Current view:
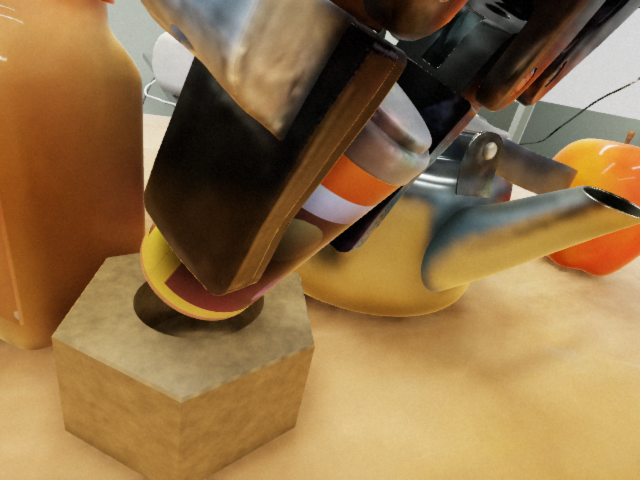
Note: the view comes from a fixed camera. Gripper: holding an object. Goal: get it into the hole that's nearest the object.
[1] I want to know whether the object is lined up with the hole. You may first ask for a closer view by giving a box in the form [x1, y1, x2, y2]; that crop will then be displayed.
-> [10, 170, 280, 440]
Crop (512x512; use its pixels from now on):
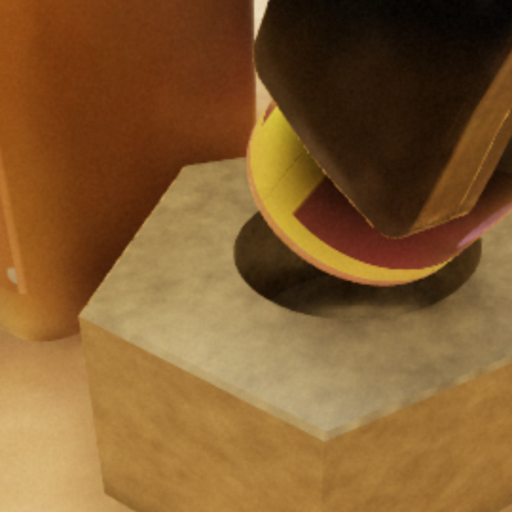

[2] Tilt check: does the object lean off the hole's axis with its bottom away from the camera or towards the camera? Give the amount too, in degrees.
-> Away, 24°

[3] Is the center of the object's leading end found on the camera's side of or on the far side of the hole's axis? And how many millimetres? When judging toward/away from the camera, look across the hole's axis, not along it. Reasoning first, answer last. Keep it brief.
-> Bottom at [360, 186], hole at [364, 241]
Gap along the axis ≈ 10.1 mm
Pushed straight in, it lands at [356, 254]
Its miss has a component of 13.2 px towards the camera
Scale that way ≈ 4.65 px/mm
Offset = 13.2 / 4.65 = 2.8 mm
Answer: Camera's side, 2.8 mm

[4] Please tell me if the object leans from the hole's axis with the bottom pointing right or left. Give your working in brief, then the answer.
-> Bottom at [360, 186]
10 mm back along its center line: [403, 142]
If it were straight, that would be at [365, 112]
The difference has a component of 39.2 px right
At about 9.09 px/mm, that's 39.2 / 9.09 = 4.3 mm
Its top leans asin(4.3 / 10) = 25° that way, so its bottom points left
Answer: Left

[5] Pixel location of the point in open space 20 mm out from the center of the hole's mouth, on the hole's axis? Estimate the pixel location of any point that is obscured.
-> [375, 103]

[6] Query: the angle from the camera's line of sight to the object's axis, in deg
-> 42°

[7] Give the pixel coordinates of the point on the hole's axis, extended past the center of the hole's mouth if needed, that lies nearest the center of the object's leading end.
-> [369, 174]
